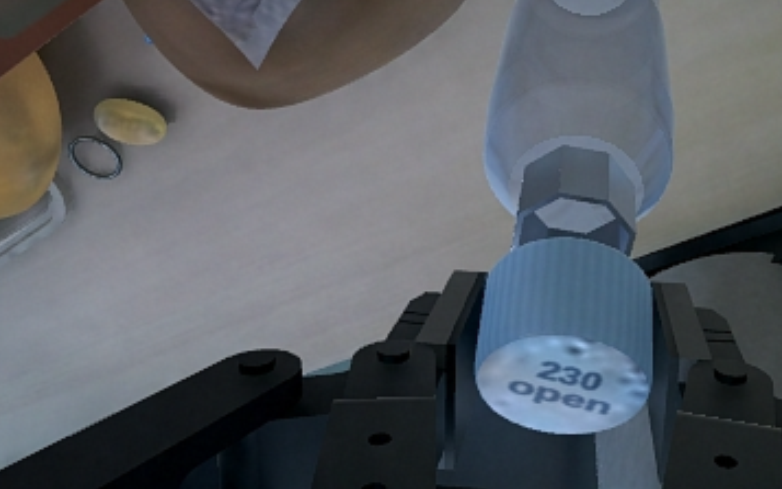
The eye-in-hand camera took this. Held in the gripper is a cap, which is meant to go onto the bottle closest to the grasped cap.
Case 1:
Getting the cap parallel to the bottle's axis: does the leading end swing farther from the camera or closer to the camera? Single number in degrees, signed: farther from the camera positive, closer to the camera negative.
6
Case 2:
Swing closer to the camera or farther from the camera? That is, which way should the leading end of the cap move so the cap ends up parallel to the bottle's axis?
Farther
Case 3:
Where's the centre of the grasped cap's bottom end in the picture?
(568, 293)
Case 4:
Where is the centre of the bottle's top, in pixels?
(572, 243)
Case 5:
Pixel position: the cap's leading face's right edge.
(652, 299)
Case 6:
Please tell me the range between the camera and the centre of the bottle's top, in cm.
17.4 cm
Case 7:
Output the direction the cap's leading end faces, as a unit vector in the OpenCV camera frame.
[0.07, -0.66, 0.75]
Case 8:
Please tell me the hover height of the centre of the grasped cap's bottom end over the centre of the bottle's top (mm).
18
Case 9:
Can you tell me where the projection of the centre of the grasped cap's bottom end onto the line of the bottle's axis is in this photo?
(569, 300)
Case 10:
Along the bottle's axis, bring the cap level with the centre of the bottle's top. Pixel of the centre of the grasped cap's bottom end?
(572, 236)
